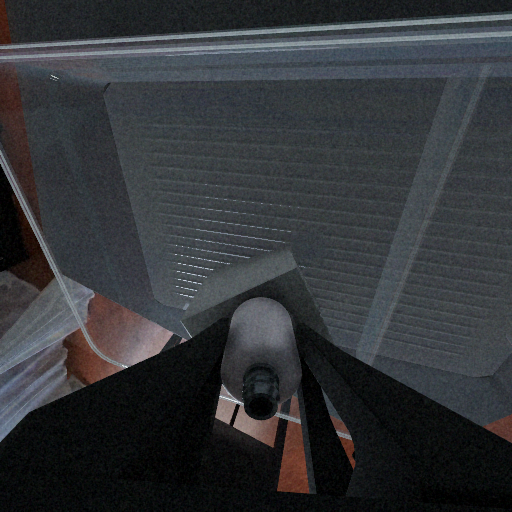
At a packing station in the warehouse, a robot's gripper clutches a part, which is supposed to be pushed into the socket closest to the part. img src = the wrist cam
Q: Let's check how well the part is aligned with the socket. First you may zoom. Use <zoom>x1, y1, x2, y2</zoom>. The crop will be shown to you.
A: <zoom>160, 290, 340, 470</zoom>
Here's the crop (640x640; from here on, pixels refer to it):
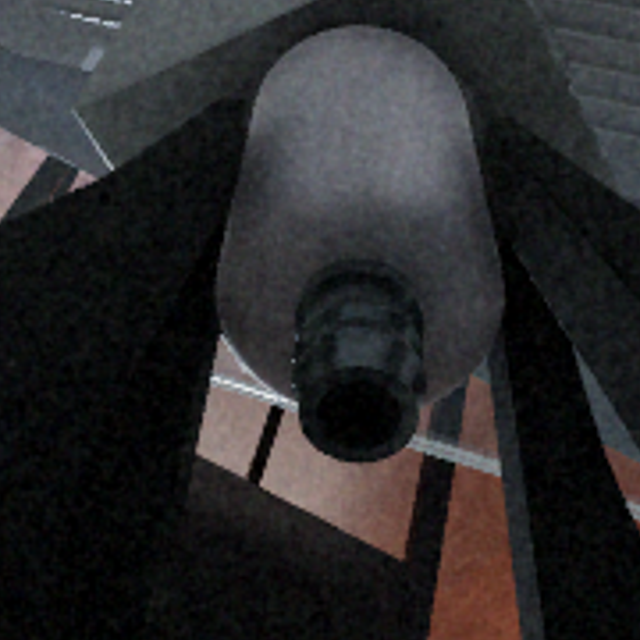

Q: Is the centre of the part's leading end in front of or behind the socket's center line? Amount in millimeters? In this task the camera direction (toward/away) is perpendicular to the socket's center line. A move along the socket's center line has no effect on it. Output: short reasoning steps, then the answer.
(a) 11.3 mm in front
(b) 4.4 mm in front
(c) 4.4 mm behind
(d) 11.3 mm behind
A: Leading end at (359, 118), socket at (371, 140)
Gap along the axis ≈ 1.2 mm
Pushed straight in, it lands at (359, 113)
Its miss has a component of 26.7 px toward the viewer
Scale that way ≈ 6.06 px/mm
Offset = 26.7 / 6.06 = 4.4 mm
=> b

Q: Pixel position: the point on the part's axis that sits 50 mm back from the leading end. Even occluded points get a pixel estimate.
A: (358, 411)

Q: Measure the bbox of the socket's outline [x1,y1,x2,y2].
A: [261, 39, 482, 234]

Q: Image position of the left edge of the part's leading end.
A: (255, 119)

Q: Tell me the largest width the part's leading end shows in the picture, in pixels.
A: 209 px

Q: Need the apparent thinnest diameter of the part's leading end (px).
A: 185 px

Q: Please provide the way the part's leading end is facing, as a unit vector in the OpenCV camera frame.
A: [0.02, -0.26, 0.96]
